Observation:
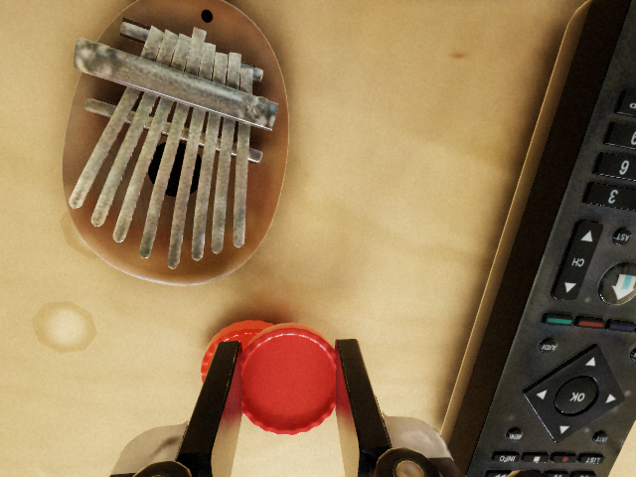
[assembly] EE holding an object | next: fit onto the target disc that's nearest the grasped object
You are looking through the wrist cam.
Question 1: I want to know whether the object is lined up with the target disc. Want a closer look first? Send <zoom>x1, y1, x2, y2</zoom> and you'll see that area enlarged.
<zoom>170, 147, 500, 477</zoom>
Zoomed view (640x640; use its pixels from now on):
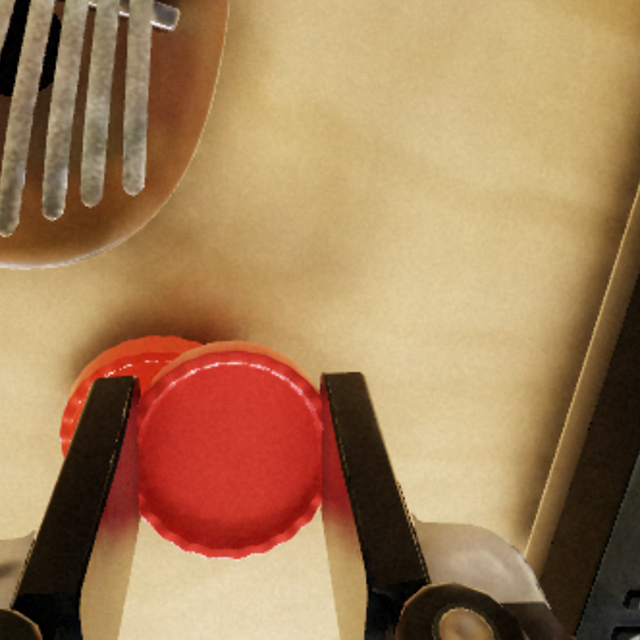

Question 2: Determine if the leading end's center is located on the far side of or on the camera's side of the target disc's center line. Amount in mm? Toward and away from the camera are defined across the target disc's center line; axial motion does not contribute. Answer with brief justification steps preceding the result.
Leading end at [231, 438], target disc at [156, 436]
Gap along the axis ≈ 7.4 mm
Pushed straight on, it lands at [230, 410]
Its miss has a component of 25.1 px towards the camera
Scale that way ≈ 5.11 px/mm
Offset = 25.1 / 5.11 = 4.9 mm
Answer: camera's side, 4.9 mm

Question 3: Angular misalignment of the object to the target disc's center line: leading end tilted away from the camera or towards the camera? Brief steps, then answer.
If it were straight, the object would be seen about 38° from end-on
It's seen about 24° from end-on
Its back end leans 38 - 24 = 14° towards the camera, so its leading end points away from the camera
Answer: away

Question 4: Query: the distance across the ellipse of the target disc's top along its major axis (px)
192 px

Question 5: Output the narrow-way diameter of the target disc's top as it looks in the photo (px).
160 px

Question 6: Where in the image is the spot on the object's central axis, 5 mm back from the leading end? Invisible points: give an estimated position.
[231, 453]

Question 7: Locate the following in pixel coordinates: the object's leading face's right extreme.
[331, 439]

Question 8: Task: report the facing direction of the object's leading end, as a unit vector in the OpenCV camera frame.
[-0.07, -0.04, 1.00]
